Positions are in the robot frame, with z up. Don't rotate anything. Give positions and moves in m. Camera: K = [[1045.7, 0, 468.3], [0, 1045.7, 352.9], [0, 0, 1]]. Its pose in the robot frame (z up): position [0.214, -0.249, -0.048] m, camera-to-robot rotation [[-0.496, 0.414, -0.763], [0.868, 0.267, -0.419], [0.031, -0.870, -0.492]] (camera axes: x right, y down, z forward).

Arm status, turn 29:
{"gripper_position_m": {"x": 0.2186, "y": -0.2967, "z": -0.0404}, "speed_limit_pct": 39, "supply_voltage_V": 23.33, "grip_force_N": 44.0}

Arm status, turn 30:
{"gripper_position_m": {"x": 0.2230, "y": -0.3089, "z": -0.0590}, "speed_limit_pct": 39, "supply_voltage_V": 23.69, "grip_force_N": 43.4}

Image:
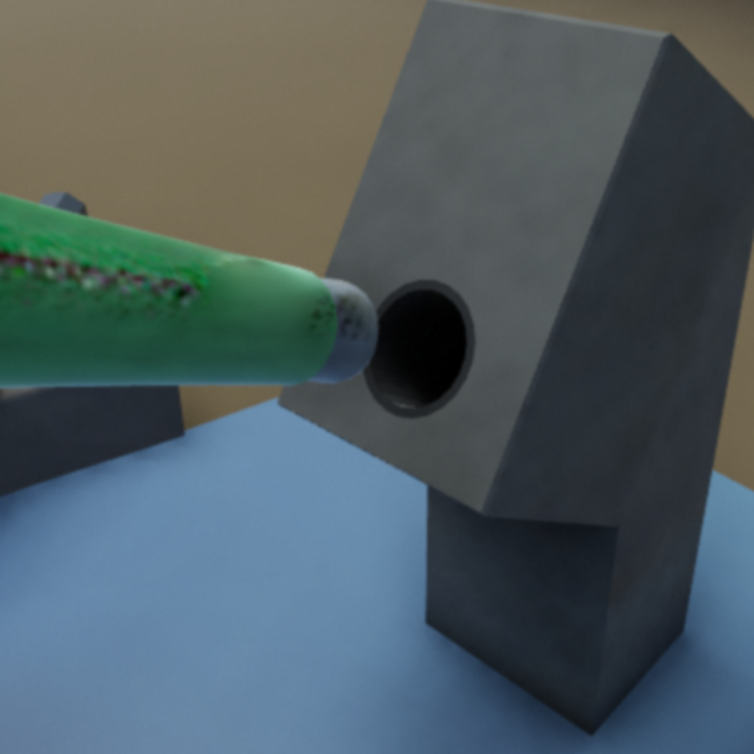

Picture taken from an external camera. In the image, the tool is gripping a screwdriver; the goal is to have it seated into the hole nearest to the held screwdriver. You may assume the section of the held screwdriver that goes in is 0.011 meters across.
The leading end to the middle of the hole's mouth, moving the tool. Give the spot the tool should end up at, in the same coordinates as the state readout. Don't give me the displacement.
{"x": 0.2133, "y": -0.3069, "z": -0.0647}

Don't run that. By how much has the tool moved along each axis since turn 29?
{"x": 0.0044, "y": -0.0122, "z": -0.0186}

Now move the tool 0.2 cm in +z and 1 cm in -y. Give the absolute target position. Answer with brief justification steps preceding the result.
Now at {"x": 0.2230, "y": -0.3089, "z": -0.0590}
Move by {"x": 0.0000, "y": -0.0100, "z": 0.0020}
x: 0.2230 + 0.0000 = 0.2230
y: -0.3089 - 0.0100 = -0.3189
z: -0.0590 + 0.0020 = -0.0570
Answer: {"x": 0.2230, "y": -0.3189, "z": -0.0570}
